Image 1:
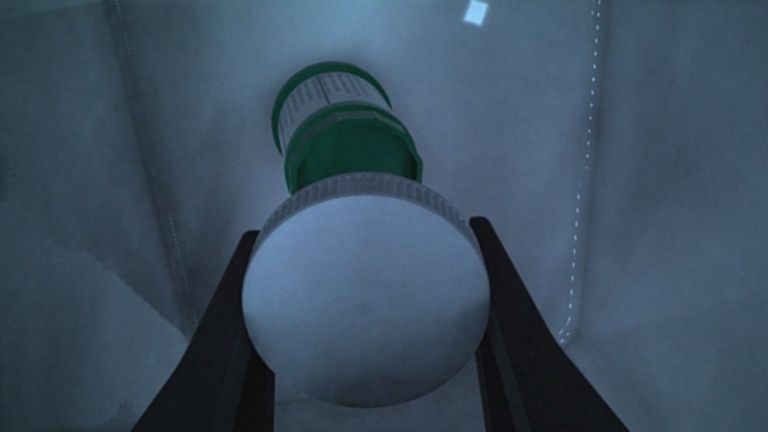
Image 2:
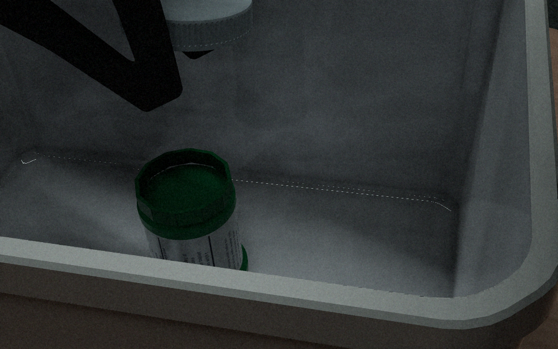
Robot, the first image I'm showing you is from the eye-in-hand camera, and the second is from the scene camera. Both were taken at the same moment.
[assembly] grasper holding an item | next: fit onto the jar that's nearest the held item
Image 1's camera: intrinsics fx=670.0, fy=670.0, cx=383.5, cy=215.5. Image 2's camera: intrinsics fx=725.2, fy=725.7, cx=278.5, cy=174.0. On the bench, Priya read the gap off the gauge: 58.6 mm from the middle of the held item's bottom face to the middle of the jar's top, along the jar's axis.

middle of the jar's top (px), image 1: [358, 182]
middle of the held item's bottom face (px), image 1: [367, 282]
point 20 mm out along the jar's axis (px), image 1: [372, 216]
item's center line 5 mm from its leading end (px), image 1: [366, 296]
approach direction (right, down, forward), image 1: [-0.20, -0.44, 0.87]
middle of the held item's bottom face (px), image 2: [186, 25]
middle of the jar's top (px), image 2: [182, 179]
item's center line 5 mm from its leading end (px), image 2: [186, 10]
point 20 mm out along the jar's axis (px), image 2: [174, 135]
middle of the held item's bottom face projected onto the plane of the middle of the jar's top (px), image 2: [209, 167]
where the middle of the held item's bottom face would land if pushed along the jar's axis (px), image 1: [324, 158]
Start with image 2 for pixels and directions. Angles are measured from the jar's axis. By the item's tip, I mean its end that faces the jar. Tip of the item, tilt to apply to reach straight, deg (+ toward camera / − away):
-8°
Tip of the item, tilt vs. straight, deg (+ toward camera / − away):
8°
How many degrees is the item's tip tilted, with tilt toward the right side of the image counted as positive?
-8°
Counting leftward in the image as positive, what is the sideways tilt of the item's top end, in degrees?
-8°
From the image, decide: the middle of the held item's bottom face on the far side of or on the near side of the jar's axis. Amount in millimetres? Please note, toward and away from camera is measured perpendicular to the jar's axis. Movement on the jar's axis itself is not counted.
far side, 3.9 mm
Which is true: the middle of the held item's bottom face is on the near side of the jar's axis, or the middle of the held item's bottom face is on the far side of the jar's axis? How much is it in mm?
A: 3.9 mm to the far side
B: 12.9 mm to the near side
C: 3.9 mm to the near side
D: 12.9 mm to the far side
A
